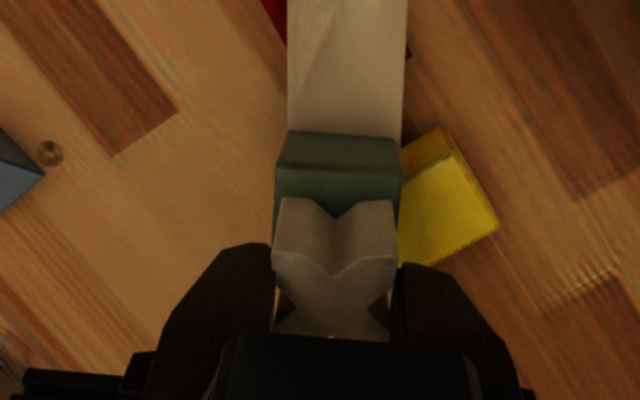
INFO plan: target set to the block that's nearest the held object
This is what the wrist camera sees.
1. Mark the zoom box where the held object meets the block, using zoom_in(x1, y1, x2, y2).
zoom_in(190, 90, 440, 340)
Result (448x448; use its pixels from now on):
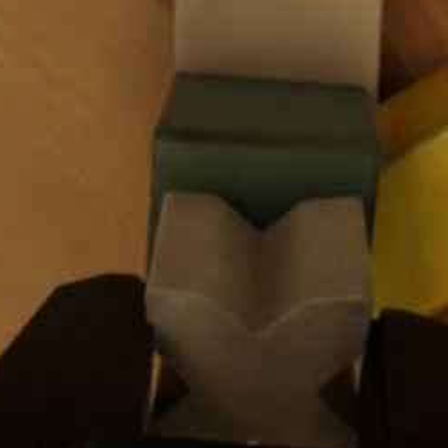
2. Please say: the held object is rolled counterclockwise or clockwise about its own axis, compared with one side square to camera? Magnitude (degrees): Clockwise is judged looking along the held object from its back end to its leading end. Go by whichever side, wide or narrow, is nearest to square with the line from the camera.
0°
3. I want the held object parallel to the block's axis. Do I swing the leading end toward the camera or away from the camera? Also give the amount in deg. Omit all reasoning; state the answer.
Away, 6°
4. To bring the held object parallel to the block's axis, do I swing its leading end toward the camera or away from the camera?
Away
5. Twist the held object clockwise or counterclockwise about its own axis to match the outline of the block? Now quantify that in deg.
Clockwise, 3°
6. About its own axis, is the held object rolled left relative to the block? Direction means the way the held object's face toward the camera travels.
Yes
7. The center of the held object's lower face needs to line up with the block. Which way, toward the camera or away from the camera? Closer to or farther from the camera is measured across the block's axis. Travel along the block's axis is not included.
Toward
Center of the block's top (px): (259, 248)
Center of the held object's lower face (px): (260, 279)
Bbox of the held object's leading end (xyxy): [163, 188, 363, 365]
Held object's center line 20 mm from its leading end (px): (256, 368)
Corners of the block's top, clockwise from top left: (152, 127), (385, 146), (359, 361), (140, 343)
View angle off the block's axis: 23°
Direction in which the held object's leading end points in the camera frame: [0.04, -0.44, 0.90]
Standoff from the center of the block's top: 2.1 mm
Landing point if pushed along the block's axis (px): (260, 273)
